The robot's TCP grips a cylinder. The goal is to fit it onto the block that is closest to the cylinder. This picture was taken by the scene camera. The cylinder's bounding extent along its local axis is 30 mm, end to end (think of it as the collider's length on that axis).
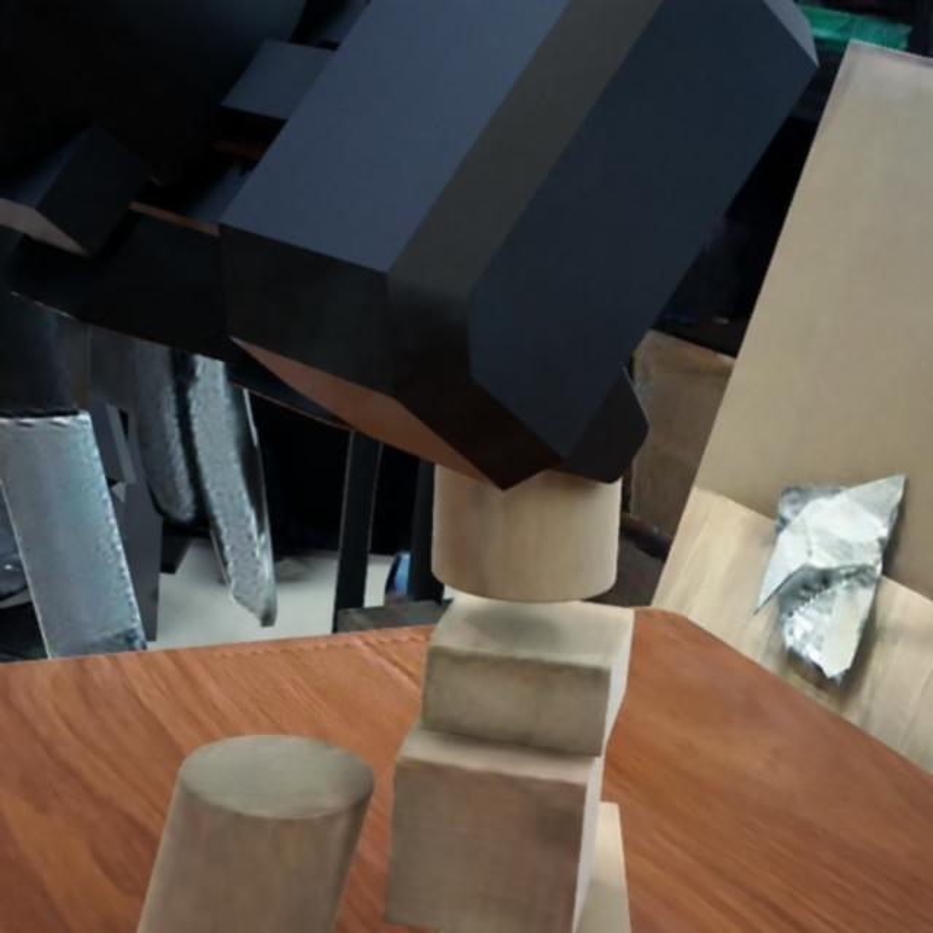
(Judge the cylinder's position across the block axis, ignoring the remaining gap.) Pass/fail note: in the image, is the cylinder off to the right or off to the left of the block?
Off to the left

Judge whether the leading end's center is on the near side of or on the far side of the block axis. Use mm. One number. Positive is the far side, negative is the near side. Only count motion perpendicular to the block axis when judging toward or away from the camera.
-1

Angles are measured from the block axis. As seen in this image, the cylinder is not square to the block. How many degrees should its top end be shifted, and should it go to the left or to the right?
2 degrees, to the right

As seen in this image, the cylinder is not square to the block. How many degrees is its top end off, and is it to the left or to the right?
2 degrees, to the left

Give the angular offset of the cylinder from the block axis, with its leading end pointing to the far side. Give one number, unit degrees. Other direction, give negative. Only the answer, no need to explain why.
-1

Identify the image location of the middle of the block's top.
(533, 623)

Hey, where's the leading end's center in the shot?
(523, 575)

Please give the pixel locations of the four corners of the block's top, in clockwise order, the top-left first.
(461, 582), (635, 608), (612, 668), (424, 640)

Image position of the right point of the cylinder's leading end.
(615, 581)

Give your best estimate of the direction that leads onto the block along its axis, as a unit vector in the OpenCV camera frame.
[-0.09, 0.96, 0.27]

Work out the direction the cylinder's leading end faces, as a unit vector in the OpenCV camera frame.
[-0.05, 0.97, 0.25]

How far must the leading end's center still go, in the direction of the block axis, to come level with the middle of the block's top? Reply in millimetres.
8 mm

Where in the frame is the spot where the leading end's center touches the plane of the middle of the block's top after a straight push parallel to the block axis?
(518, 624)
